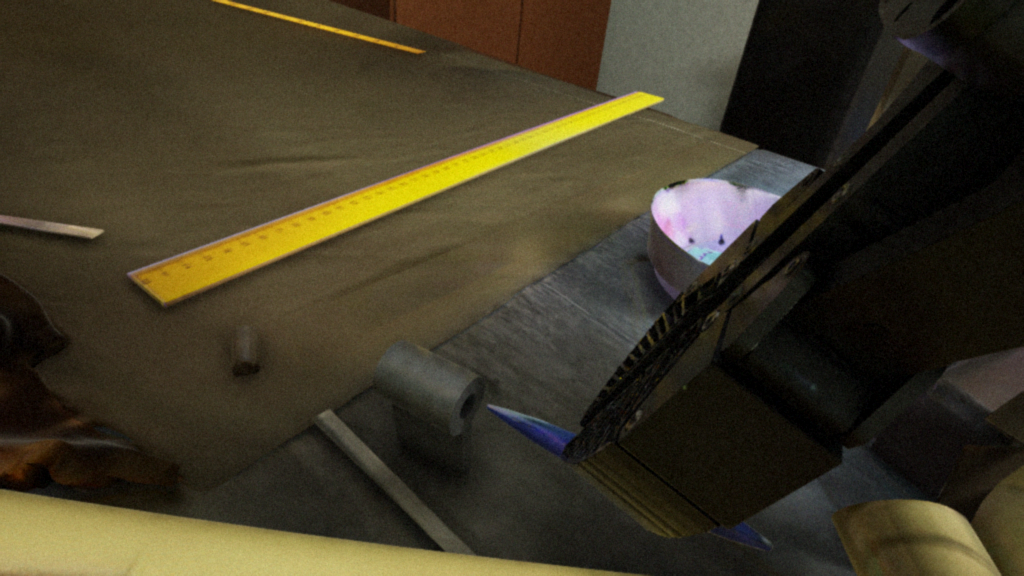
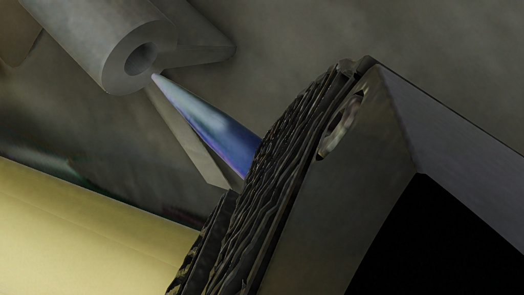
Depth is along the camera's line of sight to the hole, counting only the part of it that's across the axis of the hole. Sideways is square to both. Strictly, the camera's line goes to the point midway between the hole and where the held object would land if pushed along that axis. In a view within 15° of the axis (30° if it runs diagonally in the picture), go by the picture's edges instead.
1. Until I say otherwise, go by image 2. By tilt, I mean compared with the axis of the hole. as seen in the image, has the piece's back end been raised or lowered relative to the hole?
it's been raised.

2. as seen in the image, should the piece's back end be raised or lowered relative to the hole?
it should be lowered.

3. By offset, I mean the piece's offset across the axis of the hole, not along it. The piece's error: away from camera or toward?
Toward the camera.

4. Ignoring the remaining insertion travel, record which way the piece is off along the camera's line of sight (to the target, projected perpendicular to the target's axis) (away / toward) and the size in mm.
Toward, 3.3 mm

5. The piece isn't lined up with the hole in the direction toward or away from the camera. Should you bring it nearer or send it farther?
Farther
